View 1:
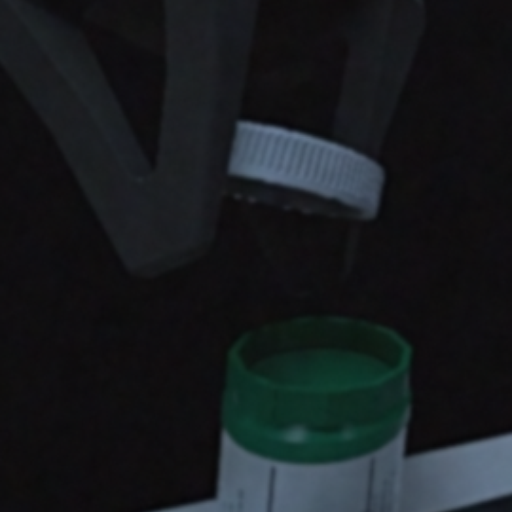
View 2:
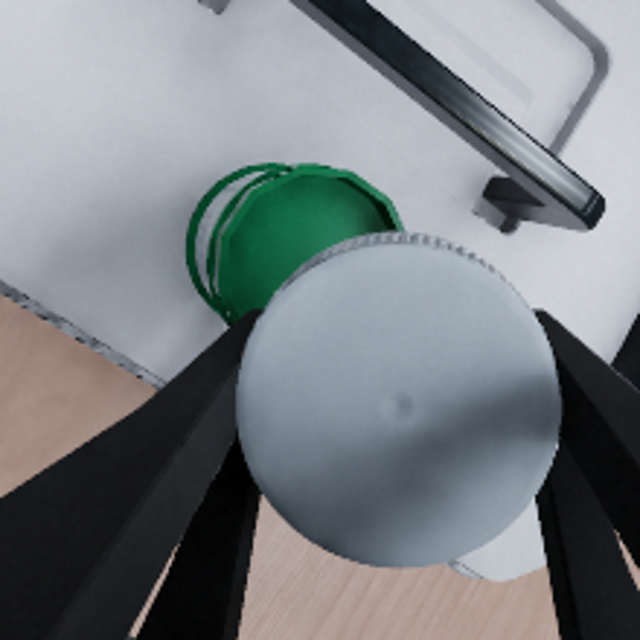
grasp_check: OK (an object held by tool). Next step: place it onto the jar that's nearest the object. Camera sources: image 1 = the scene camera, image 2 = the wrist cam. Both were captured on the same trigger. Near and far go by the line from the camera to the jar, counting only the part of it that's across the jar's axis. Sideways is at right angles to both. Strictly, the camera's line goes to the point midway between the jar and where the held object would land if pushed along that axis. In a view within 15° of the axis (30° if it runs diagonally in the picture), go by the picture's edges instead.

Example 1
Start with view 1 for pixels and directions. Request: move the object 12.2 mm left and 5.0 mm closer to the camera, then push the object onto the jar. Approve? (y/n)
No. That move goes the wrong way. Swing the object's rear end 10 degrees left and 19 degrees closer to the camera, pivoting on its leading end. Shift the object 12.2 mm right and 5.0 mm closer to the camera. Then push it straight on.
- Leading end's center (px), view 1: [273, 195]
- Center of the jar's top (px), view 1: [323, 350]
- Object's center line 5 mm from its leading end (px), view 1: [280, 170]
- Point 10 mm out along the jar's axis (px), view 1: [327, 301]
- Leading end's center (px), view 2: [397, 382]
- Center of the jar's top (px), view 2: [319, 266]
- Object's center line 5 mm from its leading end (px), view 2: [397, 395]
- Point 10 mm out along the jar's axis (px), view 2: [334, 273]
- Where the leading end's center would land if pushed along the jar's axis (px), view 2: [339, 338]
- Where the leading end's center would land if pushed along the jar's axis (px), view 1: [261, 339]
